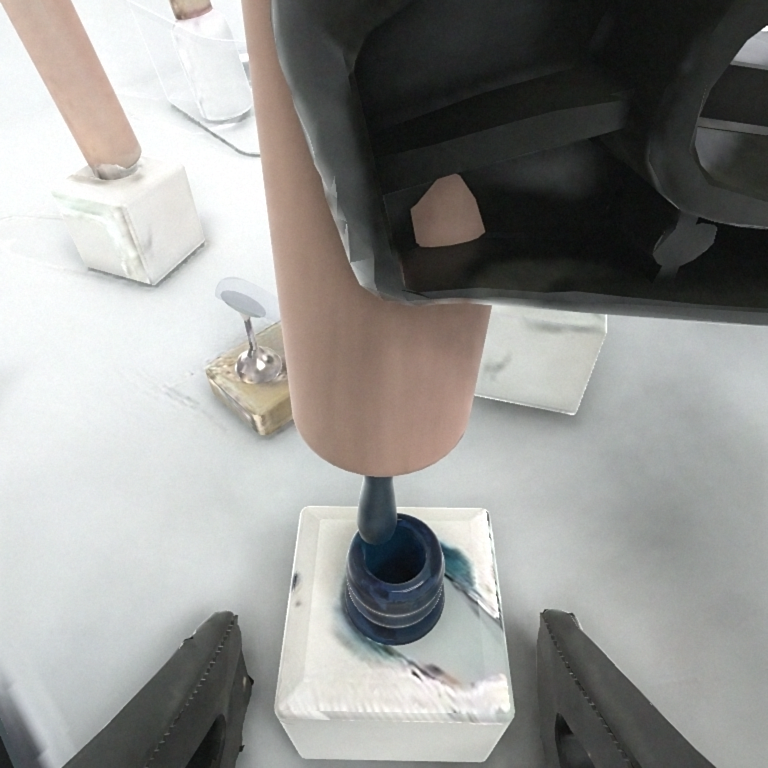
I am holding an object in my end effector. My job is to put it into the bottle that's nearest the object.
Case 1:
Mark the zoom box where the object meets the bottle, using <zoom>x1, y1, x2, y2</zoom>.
<zoom>280, 410, 550, 680</zoom>
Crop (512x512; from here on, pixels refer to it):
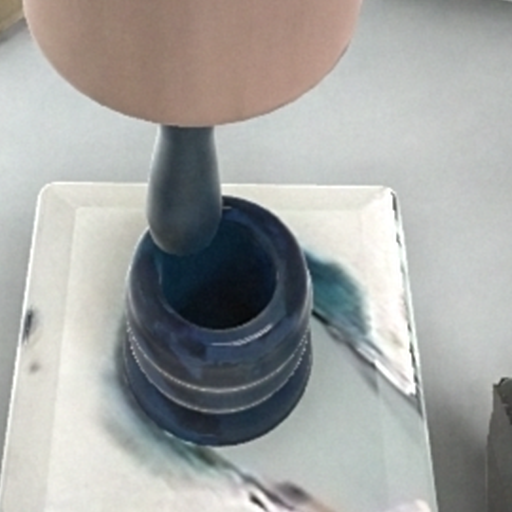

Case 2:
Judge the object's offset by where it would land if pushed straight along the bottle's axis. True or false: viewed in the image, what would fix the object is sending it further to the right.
True

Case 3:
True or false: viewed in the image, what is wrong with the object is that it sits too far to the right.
False

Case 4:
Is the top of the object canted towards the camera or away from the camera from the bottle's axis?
Towards

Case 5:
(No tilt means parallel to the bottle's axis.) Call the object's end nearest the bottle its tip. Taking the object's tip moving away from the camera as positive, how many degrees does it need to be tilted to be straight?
-2°

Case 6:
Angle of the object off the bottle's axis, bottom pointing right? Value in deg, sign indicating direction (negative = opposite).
-2

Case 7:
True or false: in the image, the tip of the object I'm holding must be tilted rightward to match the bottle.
True

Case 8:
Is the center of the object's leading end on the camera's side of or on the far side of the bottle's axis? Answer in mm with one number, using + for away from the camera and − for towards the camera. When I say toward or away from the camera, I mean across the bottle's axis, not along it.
1.9

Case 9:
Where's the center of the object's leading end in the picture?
(182, 231)

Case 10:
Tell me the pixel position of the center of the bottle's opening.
(218, 267)

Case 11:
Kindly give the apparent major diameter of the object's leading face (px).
68

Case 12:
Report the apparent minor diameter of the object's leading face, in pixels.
63

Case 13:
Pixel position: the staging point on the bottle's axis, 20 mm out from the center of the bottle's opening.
(221, 80)

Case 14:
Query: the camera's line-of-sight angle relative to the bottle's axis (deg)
26

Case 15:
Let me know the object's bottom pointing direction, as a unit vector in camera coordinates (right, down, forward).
[-0.03, 0.66, 0.75]

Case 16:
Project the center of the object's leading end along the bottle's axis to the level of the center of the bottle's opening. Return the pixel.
(182, 239)

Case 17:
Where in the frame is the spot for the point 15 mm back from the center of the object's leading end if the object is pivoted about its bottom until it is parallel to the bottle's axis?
(177, 95)

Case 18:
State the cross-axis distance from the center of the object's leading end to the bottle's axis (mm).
3.0
